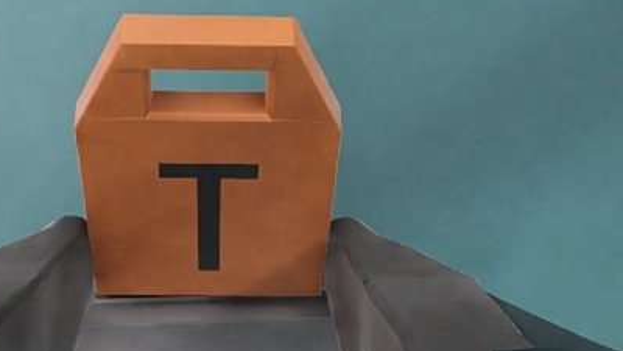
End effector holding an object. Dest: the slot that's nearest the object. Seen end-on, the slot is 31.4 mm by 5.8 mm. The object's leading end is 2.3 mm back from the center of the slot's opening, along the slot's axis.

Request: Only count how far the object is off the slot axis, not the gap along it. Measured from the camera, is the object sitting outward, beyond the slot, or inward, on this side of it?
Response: Inward
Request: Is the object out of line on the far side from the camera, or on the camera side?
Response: On the camera side, 2.4 mm.
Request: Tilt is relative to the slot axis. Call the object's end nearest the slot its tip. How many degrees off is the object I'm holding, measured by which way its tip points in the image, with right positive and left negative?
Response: -4°
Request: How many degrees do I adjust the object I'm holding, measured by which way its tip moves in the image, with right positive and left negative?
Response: 4°
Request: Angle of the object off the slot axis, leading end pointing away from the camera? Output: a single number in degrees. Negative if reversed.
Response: 1
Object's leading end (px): (209, 282)
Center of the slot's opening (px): (210, 278)
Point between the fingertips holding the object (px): (209, 241)
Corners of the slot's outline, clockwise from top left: (97, 264), (323, 257), (325, 291), (95, 299)
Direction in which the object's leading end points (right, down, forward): [-0.04, 0.59, 0.81]
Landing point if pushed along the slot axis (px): (210, 292)
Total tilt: 4°
